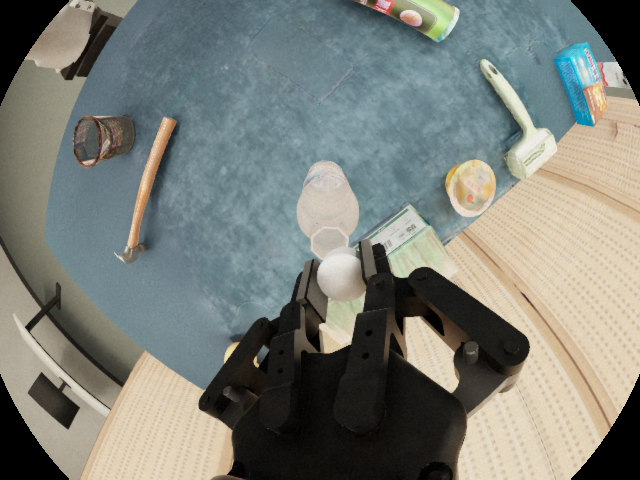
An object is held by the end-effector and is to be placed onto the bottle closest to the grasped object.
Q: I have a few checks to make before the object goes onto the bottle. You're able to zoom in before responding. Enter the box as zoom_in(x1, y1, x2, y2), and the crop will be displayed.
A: zoom_in(290, 210, 400, 320)
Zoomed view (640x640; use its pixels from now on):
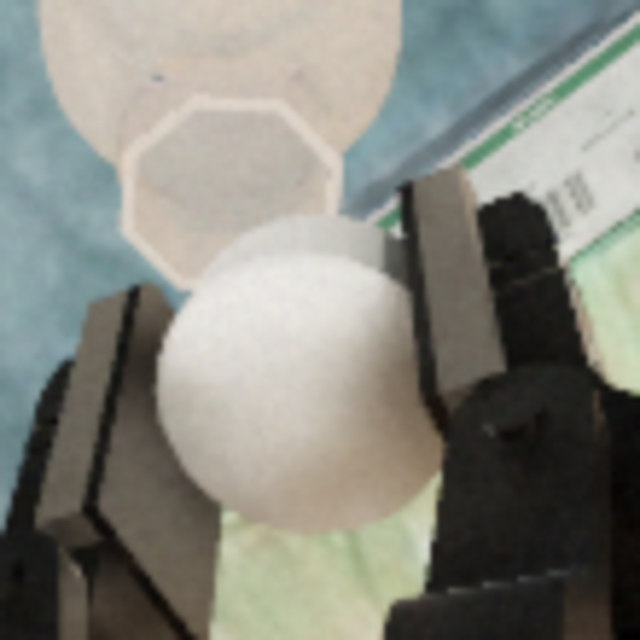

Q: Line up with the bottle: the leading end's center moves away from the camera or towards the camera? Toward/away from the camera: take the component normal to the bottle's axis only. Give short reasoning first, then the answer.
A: Leading end at x=322, y=351, bottle at x=230, y=198
Gap along the axis ≈ 8.1 mm
Pushed straight on, it lands at x=316, y=312
Its miss has a component of 122.5 px away from the camera
Scale that way ≈ 7.97 px/mm
Offset = 122.5 / 7.97 = 15.4 mm
Answer: towards

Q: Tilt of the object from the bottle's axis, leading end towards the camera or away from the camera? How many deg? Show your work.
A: Leading end at x=322, y=351
10 mm back along its center line: x=310, y=387
If it were straight, that would be at x=330, y=404
The difference has a component of 17.1 px towards the camera
At about 8.08 px/mm, that's 17.1 / 8.08 = 2.1 mm
Its rear end leans asin(2.1 / 10) = 12° that way, so its leading end points away from the camera
Answer: away, 12°

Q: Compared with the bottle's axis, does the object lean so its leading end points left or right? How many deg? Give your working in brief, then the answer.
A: Leading end at x=322, y=351
10 mm back along its center line: x=310, y=387
If it were straight, that would be at x=330, y=404
The difference has a component of 17.9 px left
At about 9.92 px/mm, that's 17.9 / 9.92 = 1.8 mm
Its rear end leans asin(1.8 / 10) = 10° that way, so its leading end points right
Answer: right, 10°
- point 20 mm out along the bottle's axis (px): x=236, y=293
